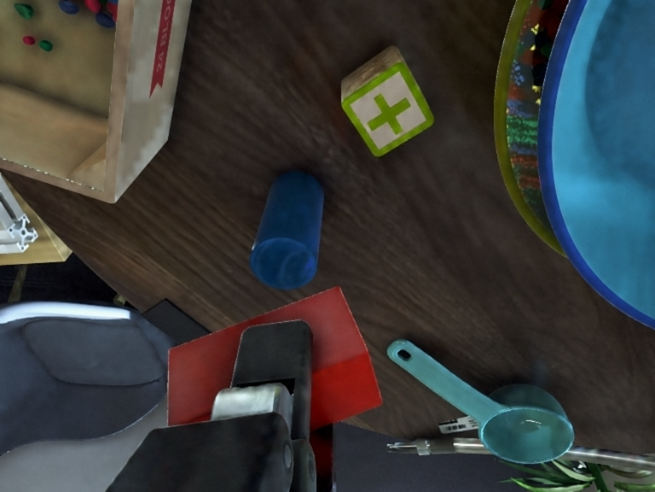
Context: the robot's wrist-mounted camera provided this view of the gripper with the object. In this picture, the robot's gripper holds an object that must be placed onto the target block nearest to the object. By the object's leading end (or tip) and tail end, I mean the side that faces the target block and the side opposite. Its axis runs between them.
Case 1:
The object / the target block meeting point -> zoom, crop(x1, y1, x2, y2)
crop(140, 120, 460, 440)
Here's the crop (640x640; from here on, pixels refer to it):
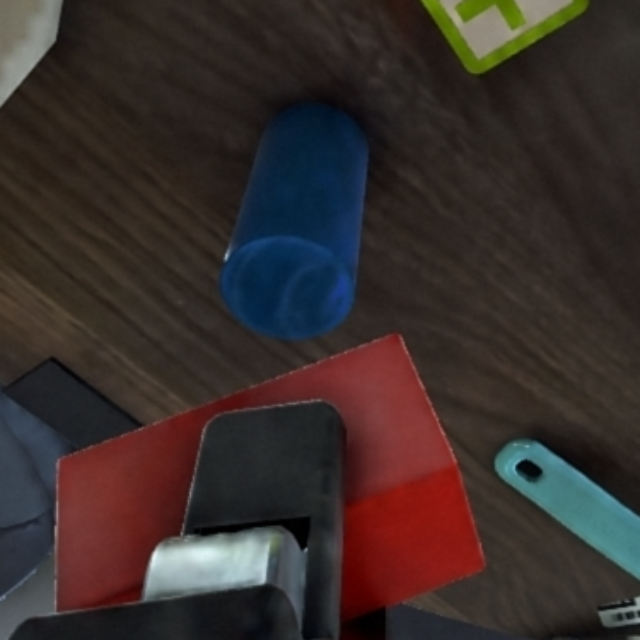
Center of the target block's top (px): x=286, y=290
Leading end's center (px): x=257, y=446
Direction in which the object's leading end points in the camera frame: [-0.27, -0.57, 0.78]
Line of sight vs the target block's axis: 40°
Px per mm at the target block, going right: 4.6
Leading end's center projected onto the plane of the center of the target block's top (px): x=286, y=290
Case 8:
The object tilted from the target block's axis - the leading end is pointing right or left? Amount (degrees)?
Left, 17°
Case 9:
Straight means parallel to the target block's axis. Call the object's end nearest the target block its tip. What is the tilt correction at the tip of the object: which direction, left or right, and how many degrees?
Right, 17°
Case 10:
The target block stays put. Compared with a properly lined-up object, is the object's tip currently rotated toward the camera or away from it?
The tip is rotated 4° away from the camera.
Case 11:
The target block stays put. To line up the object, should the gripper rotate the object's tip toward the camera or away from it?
Rotate the tip 4° toward the camera.
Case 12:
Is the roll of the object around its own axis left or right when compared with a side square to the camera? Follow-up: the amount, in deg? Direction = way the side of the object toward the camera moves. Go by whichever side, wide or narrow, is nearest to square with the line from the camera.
Left, 10°
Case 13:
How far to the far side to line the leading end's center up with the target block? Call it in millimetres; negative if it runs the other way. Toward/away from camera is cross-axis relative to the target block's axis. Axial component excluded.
0.2
